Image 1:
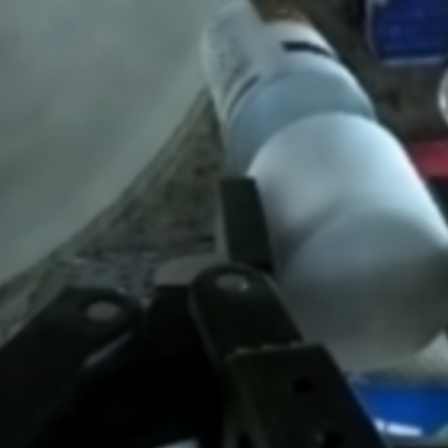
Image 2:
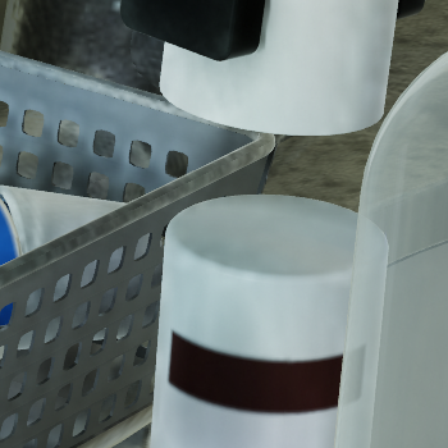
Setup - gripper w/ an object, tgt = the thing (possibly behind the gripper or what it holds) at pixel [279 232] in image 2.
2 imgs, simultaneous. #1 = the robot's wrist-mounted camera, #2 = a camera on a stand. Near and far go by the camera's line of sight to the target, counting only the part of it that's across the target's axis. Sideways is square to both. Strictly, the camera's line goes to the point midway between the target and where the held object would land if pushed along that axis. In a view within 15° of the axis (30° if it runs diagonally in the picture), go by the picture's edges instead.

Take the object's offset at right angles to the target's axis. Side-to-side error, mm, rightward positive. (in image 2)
-3 mm
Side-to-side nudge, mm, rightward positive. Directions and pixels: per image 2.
3 mm
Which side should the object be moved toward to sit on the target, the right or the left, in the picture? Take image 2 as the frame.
right
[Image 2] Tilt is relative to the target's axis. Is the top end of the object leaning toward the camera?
No
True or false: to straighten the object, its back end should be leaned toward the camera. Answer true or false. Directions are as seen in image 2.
true
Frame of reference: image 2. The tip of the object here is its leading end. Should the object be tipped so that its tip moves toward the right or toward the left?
Its tip should move toward the right.
